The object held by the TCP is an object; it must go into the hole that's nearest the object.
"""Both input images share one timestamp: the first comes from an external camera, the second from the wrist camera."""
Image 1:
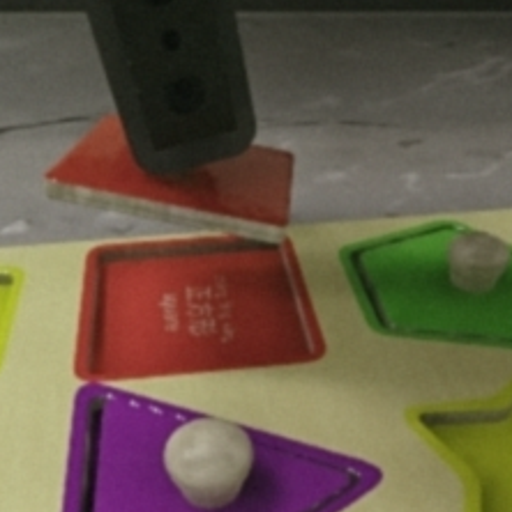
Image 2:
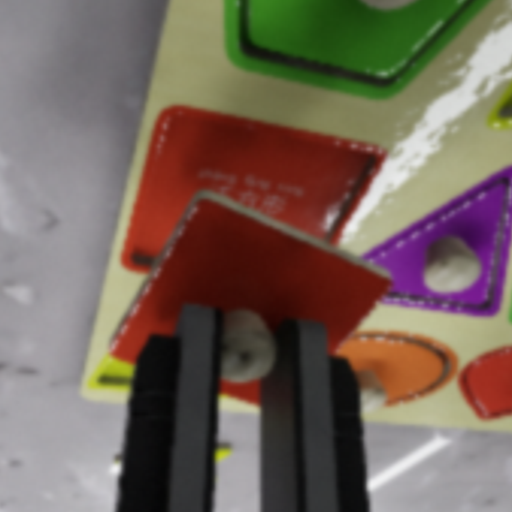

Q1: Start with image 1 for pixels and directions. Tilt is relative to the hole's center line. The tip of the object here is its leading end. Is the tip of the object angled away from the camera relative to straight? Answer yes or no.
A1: no

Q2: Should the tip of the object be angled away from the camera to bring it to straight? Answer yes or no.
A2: yes

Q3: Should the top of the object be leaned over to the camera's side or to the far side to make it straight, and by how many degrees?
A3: To the camera's side, 5 degrees.

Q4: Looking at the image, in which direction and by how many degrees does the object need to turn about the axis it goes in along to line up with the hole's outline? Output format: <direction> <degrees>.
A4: counterclockwise 13

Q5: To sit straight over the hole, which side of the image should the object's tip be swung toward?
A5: Right

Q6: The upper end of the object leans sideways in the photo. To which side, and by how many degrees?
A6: Right, 12°

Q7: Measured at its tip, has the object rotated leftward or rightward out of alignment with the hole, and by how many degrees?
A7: Leftward, 12°

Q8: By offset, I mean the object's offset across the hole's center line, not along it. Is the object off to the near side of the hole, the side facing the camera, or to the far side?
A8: far
